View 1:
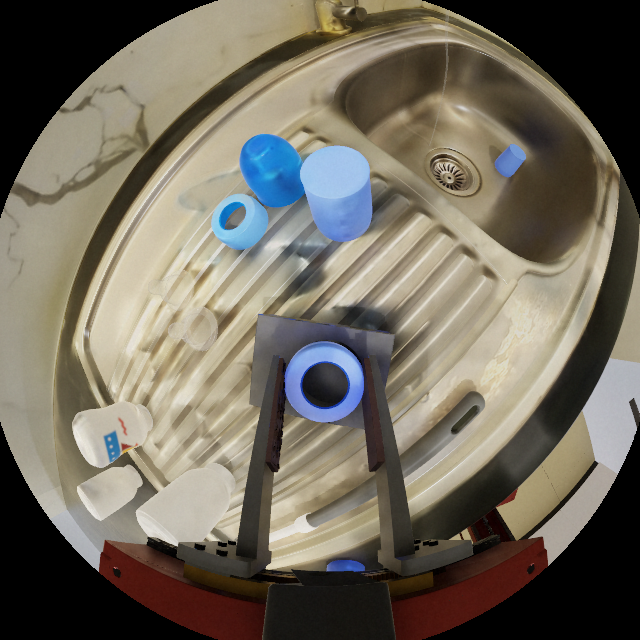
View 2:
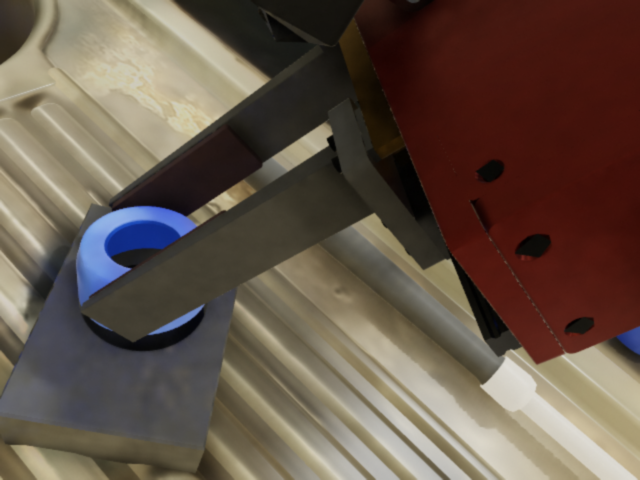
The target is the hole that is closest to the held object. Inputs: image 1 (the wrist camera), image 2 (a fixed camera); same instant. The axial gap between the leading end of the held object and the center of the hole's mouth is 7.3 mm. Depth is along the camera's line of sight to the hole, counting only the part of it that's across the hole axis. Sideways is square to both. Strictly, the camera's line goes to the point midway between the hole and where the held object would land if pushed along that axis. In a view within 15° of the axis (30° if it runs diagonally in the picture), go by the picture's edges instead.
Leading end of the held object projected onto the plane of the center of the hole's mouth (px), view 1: [325, 375]
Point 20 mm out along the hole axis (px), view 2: [148, 263]
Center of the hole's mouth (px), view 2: [145, 294]

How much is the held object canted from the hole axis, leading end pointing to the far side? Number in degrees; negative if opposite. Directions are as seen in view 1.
10

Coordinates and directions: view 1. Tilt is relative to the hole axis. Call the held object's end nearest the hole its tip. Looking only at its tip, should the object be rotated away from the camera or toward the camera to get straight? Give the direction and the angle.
Toward the camera, 10°
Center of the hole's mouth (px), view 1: [327, 376]
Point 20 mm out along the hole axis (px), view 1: [322, 385]
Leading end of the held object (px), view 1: [323, 378]
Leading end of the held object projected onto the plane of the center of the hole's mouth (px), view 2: [145, 297]
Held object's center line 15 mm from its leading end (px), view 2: [144, 256]
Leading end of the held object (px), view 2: [146, 286]

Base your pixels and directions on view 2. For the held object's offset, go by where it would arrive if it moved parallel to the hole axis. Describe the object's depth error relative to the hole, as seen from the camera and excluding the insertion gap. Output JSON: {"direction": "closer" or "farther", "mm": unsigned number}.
{"direction": "closer", "mm": 1}

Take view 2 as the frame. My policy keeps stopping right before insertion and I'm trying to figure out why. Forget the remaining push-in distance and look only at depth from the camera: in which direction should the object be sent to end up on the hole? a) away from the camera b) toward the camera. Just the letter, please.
a
